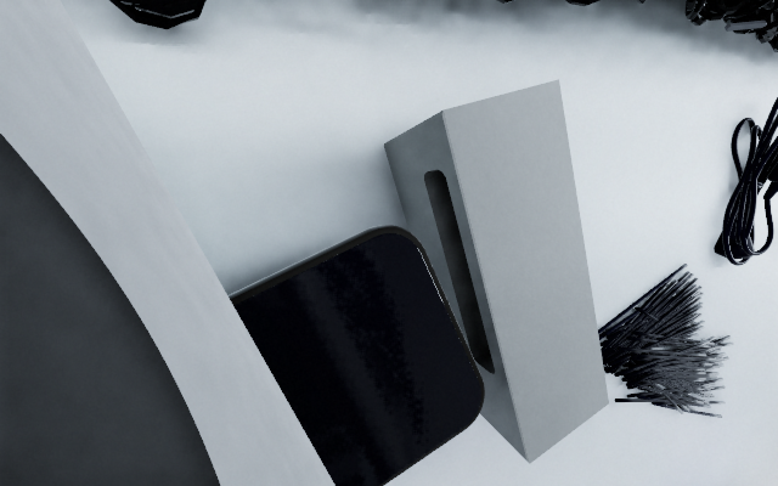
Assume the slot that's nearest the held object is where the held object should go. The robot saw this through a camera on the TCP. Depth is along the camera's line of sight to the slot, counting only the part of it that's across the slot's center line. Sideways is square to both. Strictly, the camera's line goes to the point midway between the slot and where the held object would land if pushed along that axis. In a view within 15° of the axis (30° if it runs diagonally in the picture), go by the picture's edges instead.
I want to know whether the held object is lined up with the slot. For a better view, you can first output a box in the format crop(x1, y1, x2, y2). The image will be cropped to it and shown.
crop(230, 76, 640, 486)
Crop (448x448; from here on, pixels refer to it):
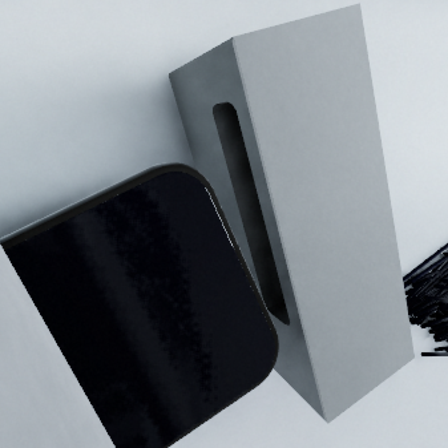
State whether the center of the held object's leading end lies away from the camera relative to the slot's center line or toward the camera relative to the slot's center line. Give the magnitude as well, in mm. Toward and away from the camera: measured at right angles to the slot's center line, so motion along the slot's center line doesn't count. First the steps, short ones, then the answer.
Leading end at (241, 256), slot at (252, 220)
Gap along the axis ≈ 9.3 mm
Pushed straight in, it lands at (265, 244)
Its miss has a component of 0.6 px toward the camera
Scale that way ≈ 1.47 px/mm
Offset = 0.6 / 1.47 = 0.4 mm
Final answer: Toward, 0.4 mm
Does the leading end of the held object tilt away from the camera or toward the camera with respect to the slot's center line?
Toward
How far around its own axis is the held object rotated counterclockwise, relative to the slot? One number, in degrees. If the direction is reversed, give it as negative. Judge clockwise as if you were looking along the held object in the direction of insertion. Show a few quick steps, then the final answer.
Across its leading end, its midline runs from (202, 169) to (277, 337)
Matched to the slot, that would run from (206, 170) to (270, 331)
So it's rolled about 7° counterclockwise
Final answer: +7
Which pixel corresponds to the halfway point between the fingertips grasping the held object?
(16, 380)
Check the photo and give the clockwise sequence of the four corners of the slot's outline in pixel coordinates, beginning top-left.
(210, 105), (233, 100), (292, 329), (266, 309)
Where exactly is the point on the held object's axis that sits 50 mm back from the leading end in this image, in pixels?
(85, 347)
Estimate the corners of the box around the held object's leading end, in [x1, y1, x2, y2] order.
[196, 169, 285, 345]
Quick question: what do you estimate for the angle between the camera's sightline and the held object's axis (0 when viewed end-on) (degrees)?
74°
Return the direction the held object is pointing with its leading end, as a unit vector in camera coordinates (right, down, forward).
[0.88, -0.44, 0.20]
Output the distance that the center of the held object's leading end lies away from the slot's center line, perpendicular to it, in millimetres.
8.4 mm
